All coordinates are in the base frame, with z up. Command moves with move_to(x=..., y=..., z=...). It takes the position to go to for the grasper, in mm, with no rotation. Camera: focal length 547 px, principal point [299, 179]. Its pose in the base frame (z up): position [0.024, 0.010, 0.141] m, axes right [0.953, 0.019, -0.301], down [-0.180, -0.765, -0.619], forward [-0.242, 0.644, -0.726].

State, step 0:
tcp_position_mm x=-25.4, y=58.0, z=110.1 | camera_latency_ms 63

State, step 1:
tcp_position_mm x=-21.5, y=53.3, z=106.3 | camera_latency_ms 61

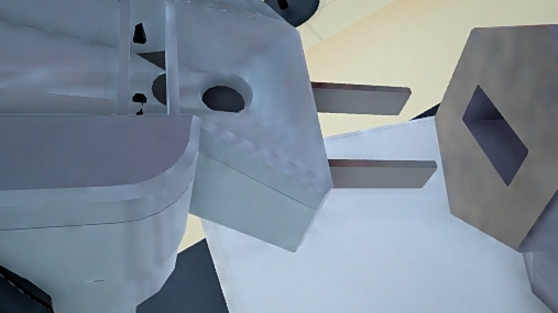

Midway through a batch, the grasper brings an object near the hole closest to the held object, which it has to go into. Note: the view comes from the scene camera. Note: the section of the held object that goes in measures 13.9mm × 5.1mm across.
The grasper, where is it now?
x=-21.5, y=53.3, z=106.3
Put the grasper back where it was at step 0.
move_to(x=-25.4, y=58.0, z=110.1)
